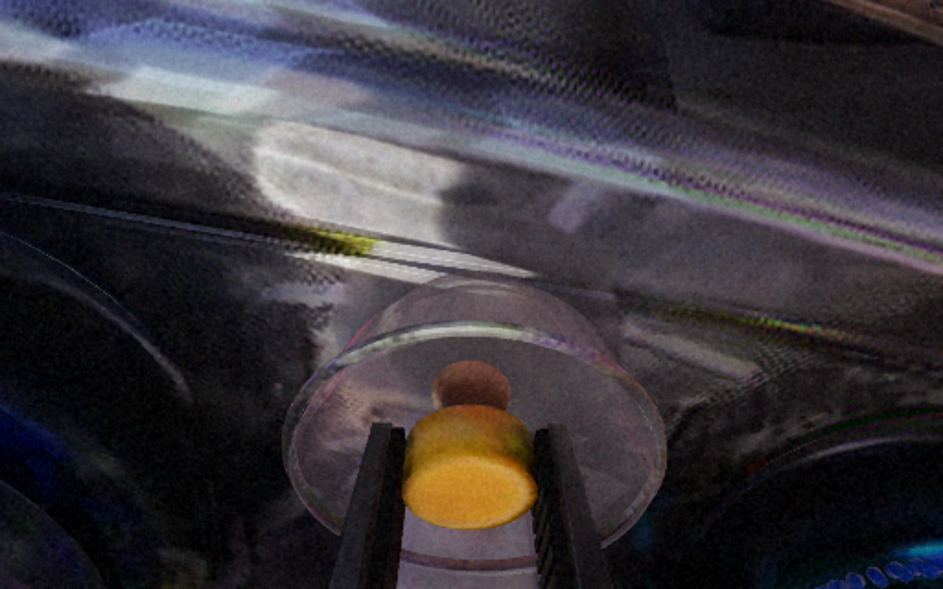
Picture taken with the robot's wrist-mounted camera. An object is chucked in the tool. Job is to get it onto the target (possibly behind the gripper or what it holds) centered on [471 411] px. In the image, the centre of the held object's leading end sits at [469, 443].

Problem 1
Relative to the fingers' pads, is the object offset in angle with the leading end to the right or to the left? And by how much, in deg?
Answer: 1° right
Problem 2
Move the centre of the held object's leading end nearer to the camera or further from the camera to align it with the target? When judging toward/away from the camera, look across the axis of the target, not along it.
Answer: Further
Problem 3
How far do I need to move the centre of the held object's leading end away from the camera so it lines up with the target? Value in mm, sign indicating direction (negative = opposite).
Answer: 7
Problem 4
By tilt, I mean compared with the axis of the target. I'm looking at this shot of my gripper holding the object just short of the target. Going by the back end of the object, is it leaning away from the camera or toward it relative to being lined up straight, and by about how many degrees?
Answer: Away from the camera, 3°
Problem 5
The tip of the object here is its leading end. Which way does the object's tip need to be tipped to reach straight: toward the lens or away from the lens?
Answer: Away from the lens, by 3°.
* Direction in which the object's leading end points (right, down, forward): [0.02, -0.58, 0.82]
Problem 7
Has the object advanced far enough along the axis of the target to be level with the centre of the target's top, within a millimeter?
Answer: No
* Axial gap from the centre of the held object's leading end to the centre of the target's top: 17 mm
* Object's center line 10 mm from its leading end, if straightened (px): [468, 478]
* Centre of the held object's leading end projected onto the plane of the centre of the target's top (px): [471, 394]
